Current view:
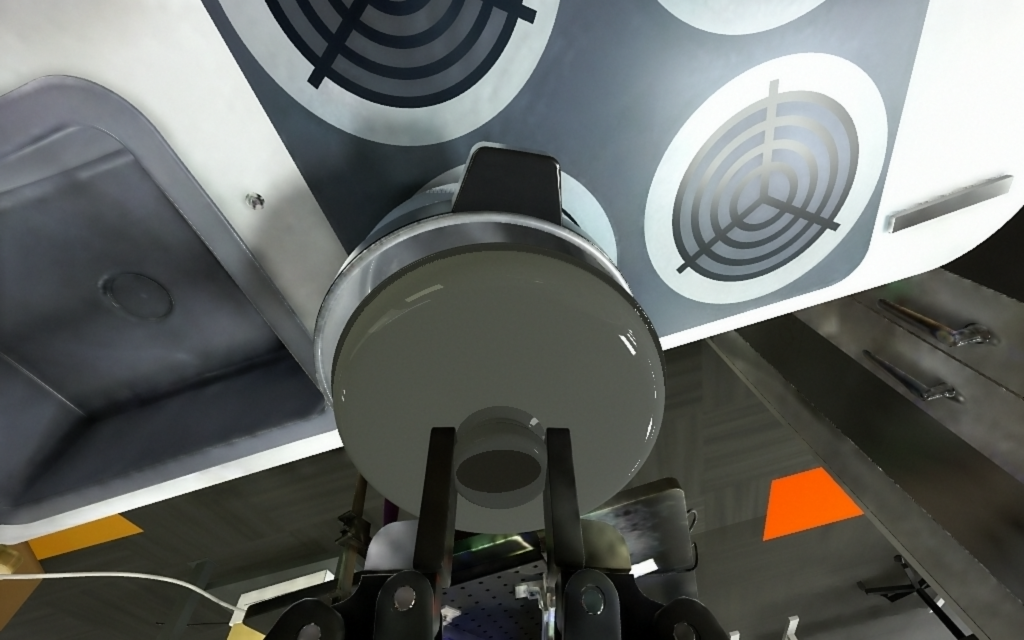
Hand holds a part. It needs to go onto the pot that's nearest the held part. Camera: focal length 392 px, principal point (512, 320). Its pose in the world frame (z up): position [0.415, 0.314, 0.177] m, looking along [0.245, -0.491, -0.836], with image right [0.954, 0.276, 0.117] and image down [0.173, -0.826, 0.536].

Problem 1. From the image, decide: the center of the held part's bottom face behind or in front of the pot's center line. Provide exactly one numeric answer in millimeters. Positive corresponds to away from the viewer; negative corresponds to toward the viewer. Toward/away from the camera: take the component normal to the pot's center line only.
+6

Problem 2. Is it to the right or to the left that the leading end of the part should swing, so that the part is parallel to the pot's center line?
Left

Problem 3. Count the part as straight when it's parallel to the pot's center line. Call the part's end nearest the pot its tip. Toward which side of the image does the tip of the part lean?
Right

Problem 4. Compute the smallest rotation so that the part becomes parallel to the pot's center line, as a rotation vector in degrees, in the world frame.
[5, 7, 0]

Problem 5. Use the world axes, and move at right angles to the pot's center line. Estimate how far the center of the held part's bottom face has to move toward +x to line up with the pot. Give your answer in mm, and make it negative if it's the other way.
-6

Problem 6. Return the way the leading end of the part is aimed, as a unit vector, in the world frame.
[0.12, -0.09, -0.99]

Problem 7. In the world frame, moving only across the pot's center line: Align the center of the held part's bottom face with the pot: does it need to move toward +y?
Yes

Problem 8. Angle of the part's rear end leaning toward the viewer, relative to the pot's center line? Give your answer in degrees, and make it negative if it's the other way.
+7.2

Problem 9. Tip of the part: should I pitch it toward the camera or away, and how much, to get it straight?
Toward, 7.2°

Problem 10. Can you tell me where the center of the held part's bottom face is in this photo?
(500, 401)

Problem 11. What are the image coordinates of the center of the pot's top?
(485, 372)

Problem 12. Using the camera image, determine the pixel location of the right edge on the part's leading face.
(663, 389)

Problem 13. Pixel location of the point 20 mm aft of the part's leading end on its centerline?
(500, 439)

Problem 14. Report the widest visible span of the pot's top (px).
329

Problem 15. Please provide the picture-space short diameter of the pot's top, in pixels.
260

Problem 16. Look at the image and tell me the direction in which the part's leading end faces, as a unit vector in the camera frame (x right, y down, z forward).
[-0.02, -0.44, 0.90]

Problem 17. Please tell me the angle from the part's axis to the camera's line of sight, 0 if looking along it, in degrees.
37.6

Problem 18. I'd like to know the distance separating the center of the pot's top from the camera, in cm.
15.3 cm

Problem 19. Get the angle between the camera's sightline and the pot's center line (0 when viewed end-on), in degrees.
40.2

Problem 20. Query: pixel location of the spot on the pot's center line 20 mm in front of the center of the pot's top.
(488, 409)

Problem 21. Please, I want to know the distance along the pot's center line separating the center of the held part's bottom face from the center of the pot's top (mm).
11

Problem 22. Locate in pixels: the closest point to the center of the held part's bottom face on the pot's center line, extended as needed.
(487, 391)

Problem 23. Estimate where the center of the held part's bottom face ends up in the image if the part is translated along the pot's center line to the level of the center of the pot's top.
(498, 381)
